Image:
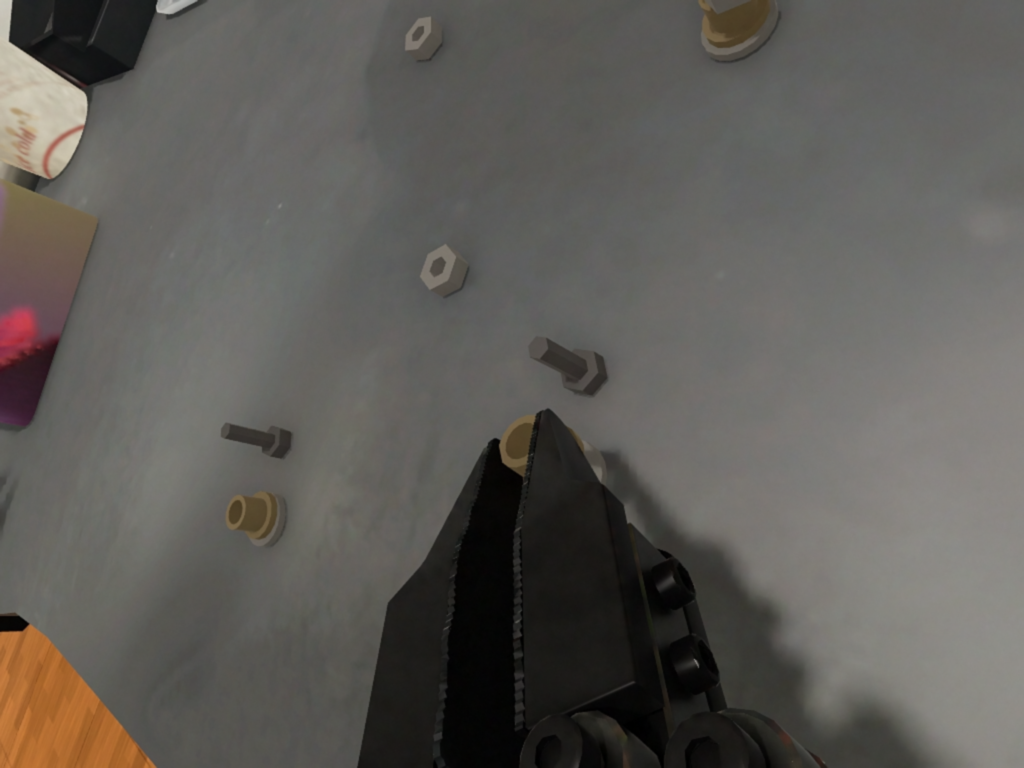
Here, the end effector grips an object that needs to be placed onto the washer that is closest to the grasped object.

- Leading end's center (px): [551, 462]
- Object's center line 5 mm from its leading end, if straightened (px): [535, 457]
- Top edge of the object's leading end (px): [568, 428]
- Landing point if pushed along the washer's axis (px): [599, 477]
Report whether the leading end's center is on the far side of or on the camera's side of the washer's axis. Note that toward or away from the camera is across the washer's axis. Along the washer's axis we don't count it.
Camera's side
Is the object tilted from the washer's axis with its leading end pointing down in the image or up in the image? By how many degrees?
13° down
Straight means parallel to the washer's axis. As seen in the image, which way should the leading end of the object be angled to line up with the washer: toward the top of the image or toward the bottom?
top
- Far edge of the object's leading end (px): [524, 456]
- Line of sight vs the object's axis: 45°
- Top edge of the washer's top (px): [579, 438]
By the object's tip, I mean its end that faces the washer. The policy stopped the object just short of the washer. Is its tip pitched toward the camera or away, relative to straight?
Its tip is pitched toward the camera.
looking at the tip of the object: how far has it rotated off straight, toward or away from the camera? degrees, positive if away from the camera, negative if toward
-8°
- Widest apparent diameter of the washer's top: 77 px
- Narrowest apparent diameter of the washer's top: 64 px
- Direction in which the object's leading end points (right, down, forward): [0.61, 0.49, 0.62]
